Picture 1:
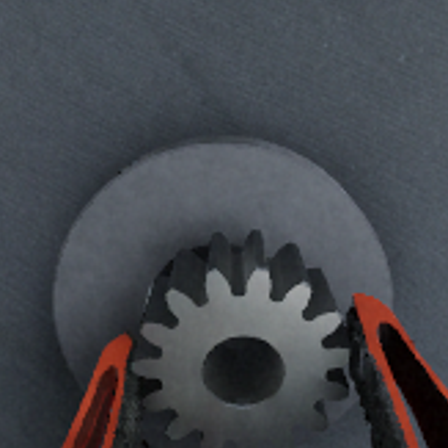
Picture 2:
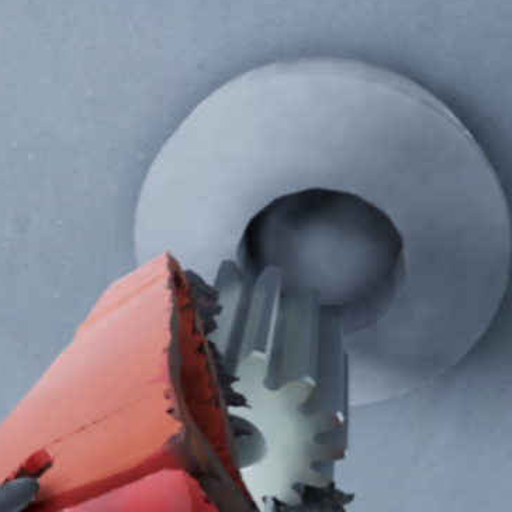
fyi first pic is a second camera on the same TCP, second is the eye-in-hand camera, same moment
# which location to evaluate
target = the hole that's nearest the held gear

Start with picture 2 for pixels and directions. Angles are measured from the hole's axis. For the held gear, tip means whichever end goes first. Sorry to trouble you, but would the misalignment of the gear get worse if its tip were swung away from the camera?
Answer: Yes
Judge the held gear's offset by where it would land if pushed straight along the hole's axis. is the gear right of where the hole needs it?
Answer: no
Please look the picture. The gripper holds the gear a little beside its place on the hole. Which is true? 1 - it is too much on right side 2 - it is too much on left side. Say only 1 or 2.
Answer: 2
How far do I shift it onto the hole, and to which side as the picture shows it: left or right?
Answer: 14.7 mm to the right
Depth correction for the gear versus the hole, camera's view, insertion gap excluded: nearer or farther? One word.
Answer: nearer
